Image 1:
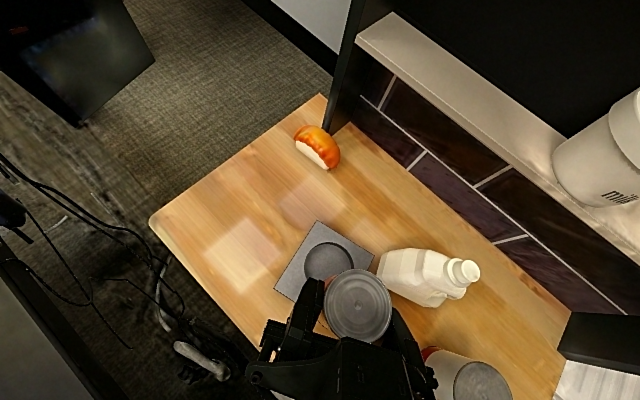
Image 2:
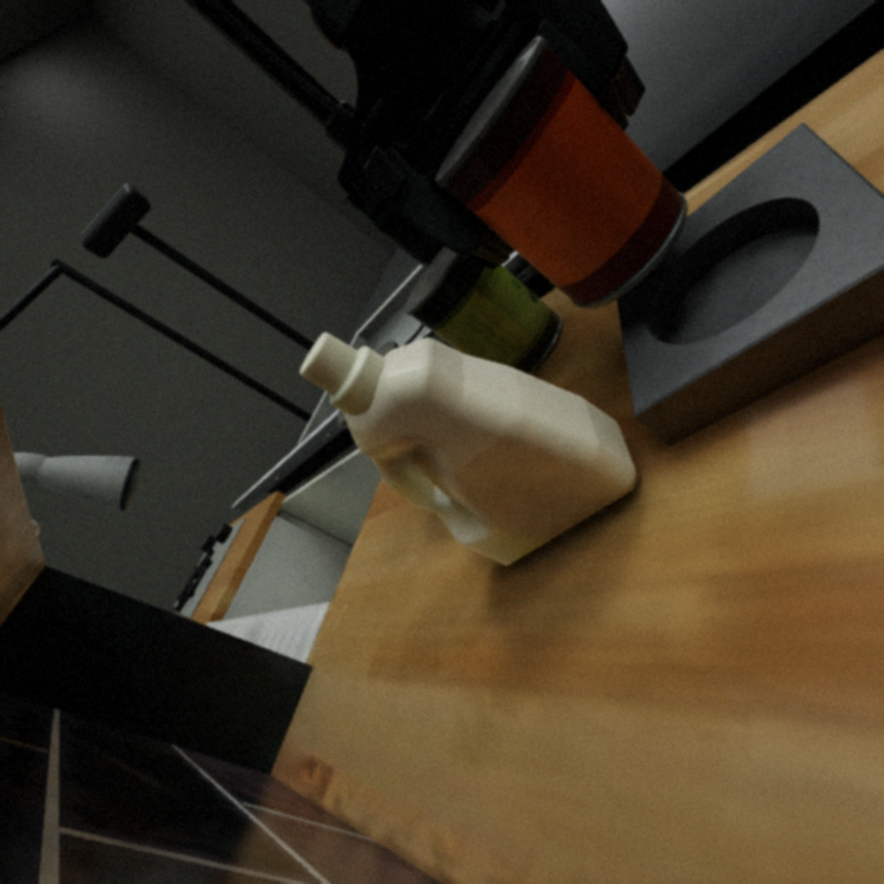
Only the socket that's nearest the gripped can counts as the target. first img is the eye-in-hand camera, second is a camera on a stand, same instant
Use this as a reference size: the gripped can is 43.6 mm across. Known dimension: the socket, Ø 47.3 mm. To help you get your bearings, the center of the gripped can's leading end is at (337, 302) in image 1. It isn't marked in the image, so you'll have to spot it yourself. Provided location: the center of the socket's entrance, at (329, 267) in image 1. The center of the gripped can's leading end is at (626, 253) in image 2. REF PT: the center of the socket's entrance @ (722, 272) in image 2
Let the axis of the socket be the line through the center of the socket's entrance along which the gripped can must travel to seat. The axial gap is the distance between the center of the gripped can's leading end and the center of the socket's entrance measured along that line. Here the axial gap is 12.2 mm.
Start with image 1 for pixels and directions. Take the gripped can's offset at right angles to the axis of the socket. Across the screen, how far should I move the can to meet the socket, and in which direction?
5 mm to the left
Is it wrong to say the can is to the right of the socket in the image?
No
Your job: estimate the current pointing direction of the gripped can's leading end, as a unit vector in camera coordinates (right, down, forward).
[-0.15, 0.36, 0.92]
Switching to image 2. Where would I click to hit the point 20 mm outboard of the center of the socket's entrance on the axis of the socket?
(677, 223)
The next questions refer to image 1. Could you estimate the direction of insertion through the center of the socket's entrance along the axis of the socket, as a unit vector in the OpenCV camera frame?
[-0.14, 0.36, 0.92]
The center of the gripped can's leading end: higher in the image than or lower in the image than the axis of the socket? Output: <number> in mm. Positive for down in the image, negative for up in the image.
30
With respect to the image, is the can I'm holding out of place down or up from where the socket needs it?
down
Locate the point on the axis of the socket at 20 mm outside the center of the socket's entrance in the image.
(333, 264)
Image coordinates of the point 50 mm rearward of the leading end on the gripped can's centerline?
(353, 304)
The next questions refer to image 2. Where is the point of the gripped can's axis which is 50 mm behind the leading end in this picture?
(512, 140)
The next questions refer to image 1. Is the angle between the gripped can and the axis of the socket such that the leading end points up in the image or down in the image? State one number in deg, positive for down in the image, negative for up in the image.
0
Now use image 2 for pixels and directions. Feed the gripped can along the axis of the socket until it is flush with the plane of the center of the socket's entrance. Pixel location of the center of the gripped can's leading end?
(650, 277)
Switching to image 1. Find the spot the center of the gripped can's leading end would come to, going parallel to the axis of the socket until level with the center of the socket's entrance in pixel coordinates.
(334, 302)
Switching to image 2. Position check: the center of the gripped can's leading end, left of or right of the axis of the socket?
Left
